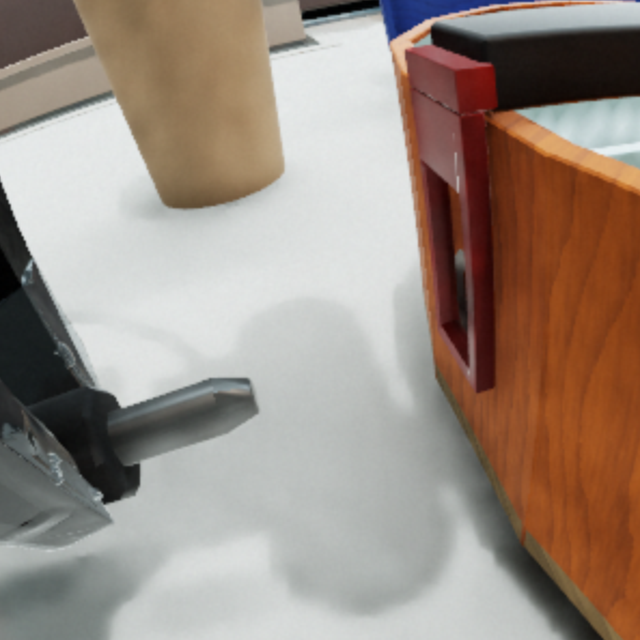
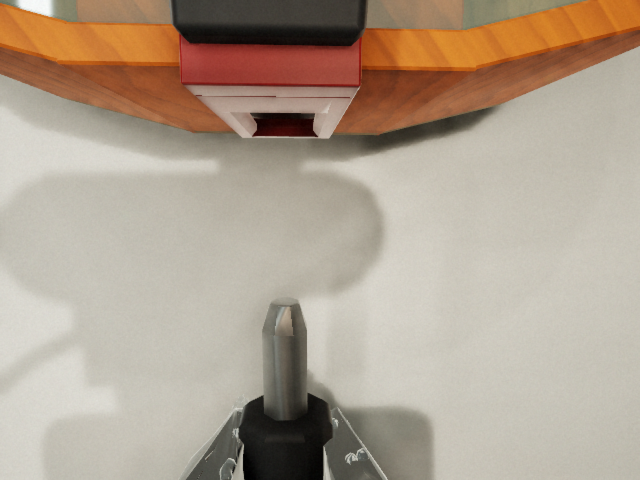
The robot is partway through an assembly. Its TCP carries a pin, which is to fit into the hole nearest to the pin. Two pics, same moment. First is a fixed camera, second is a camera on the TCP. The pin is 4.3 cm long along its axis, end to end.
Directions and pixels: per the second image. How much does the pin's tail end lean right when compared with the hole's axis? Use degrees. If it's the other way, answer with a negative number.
0

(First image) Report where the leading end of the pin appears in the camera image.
[255, 394]

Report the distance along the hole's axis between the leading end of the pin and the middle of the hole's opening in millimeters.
29.2 mm

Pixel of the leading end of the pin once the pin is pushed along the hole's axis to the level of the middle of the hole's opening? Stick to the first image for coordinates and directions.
[454, 340]

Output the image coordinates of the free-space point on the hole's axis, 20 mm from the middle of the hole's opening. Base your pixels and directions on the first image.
[302, 306]

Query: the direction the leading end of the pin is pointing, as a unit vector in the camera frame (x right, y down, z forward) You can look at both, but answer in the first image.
[0.95, -0.32, -0.06]

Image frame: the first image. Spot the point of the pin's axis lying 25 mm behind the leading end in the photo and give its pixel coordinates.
[96, 447]

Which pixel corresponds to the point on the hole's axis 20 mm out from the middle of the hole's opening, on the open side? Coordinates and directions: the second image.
[283, 261]

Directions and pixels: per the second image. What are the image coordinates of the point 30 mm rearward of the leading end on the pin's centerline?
[286, 451]

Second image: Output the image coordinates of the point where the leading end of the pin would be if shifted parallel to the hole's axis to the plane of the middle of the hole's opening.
[282, 135]

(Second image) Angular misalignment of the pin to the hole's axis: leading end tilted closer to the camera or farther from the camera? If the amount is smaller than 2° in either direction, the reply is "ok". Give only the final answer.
closer

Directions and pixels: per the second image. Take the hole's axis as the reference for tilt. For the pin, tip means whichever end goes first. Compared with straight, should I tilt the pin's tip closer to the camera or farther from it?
Farther from the camera.

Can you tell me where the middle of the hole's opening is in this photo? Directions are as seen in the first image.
[449, 267]

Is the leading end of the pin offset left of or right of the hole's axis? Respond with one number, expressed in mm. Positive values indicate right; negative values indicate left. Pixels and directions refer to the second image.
0.1

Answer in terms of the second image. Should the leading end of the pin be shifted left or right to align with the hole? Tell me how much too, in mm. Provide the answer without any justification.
left, 0.1 mm

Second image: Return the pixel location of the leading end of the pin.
[284, 301]

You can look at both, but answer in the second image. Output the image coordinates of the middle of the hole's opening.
[281, 126]

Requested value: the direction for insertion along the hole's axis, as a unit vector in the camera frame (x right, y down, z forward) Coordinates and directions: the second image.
[0.00, -0.99, -0.11]

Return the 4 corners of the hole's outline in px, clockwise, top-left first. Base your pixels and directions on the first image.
[426, 168], [458, 196], [468, 362], [442, 322]

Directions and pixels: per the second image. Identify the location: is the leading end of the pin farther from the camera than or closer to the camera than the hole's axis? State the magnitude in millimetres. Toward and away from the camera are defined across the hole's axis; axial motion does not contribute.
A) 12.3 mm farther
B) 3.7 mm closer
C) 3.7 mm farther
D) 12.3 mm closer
A

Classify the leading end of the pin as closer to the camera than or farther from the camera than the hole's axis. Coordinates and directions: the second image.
farther

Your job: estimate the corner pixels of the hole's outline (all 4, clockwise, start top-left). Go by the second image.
[235, 113], [320, 113], [314, 135], [254, 134]

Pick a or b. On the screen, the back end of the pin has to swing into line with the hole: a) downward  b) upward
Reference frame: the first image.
b
